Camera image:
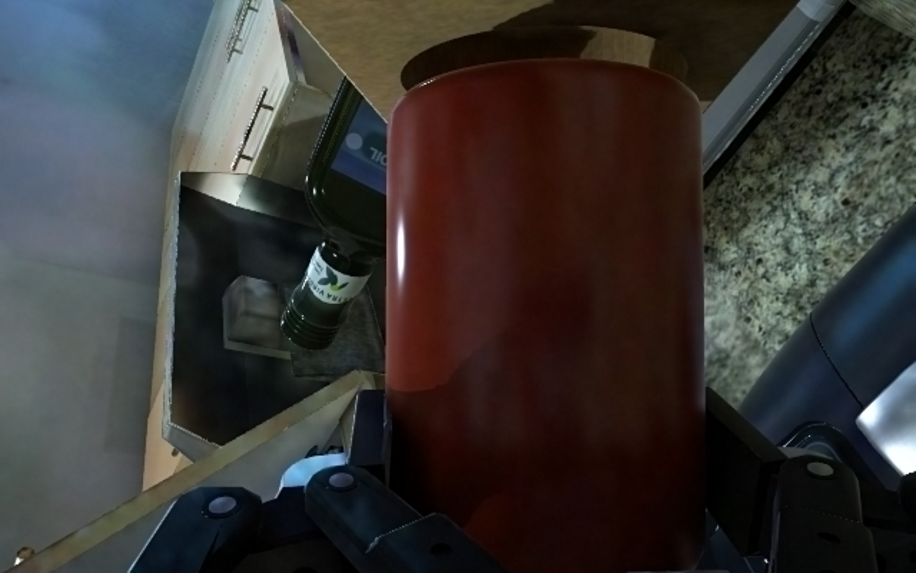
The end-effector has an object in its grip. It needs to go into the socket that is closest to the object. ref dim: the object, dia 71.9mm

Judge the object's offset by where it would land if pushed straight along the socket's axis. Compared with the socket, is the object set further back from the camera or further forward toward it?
Further forward
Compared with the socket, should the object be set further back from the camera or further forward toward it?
Further back
